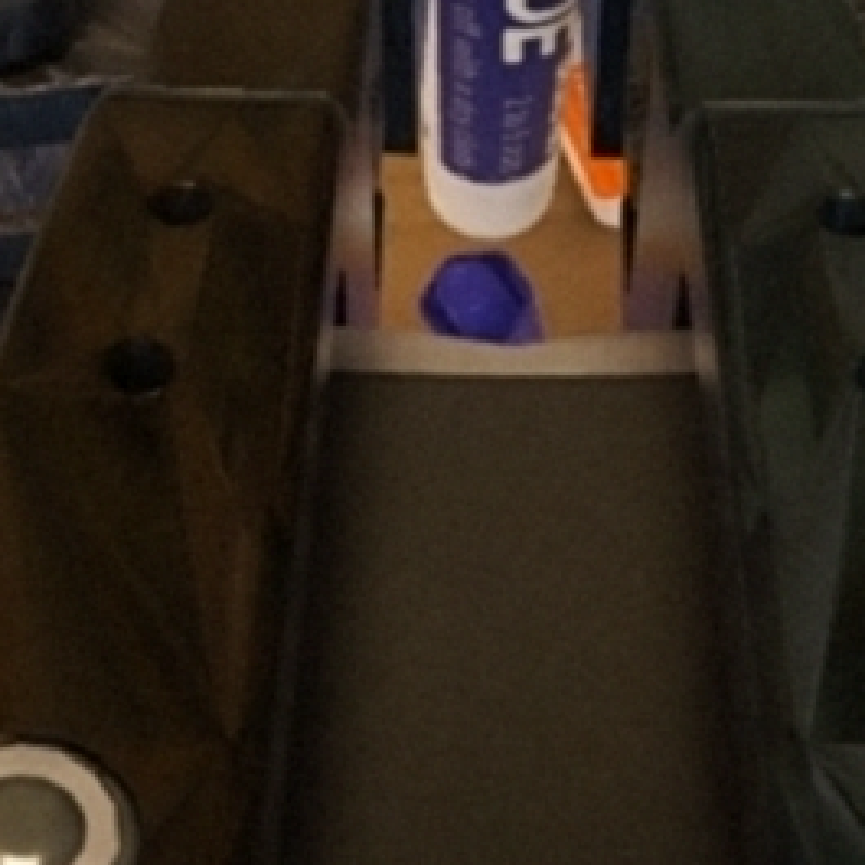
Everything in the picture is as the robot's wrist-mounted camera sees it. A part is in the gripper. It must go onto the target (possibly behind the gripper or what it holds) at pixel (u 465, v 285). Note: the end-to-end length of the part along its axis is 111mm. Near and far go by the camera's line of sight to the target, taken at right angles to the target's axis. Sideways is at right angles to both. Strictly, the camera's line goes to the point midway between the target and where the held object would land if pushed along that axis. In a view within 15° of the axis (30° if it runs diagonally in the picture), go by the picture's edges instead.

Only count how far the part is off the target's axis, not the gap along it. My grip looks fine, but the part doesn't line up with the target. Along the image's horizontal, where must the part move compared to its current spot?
To the left of it.
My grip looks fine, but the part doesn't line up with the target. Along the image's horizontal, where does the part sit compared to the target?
To the right of it.
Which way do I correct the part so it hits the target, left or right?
left
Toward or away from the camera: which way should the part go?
Away from the camera
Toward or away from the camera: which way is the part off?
Toward the camera
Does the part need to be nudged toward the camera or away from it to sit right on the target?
Away from it
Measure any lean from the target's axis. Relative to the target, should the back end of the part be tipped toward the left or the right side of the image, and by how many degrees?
Toward the left side, 13 degrees
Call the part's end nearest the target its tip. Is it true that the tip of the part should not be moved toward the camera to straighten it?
No
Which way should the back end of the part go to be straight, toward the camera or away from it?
Away from the camera, by 10°.
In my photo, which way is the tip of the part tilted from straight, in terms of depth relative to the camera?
Away from the camera
